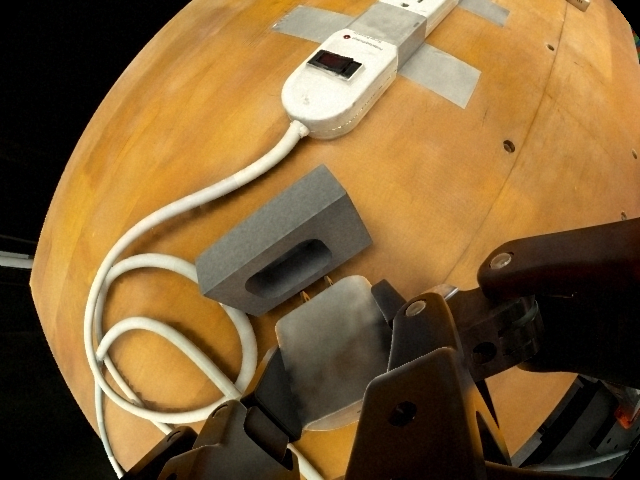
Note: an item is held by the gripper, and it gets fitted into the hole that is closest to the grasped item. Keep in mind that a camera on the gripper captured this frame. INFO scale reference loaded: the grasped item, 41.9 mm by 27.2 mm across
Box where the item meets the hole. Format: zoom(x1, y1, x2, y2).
zoom(140, 130, 440, 430)
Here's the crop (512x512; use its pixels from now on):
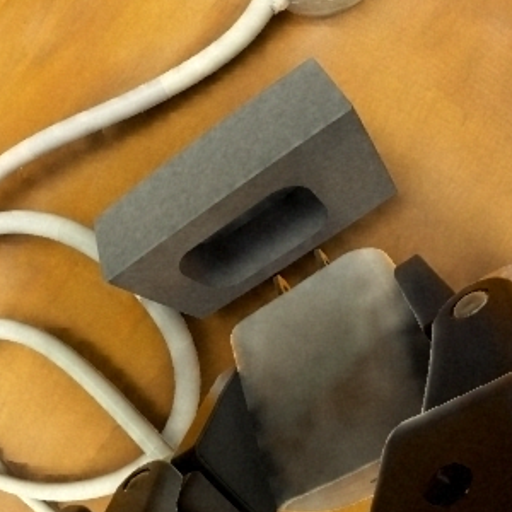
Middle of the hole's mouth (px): (255, 242)
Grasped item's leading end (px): (299, 266)
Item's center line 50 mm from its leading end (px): (375, 439)
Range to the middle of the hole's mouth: 12.3 cm
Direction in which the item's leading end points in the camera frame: [-0.30, -0.56, 0.77]
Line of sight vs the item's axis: 48°
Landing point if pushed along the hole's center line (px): (281, 229)
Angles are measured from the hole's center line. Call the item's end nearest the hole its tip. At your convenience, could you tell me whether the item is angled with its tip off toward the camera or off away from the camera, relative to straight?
Away
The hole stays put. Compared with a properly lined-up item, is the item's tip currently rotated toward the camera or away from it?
The tip is rotated 14° away from the camera.
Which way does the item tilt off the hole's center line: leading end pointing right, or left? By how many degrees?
Right, 3°
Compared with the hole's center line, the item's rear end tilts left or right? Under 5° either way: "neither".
neither
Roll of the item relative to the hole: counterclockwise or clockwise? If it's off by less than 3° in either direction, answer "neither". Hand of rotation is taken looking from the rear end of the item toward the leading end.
neither
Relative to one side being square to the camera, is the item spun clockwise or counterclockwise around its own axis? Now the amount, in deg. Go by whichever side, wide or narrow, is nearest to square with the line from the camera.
Counterclockwise, 16°
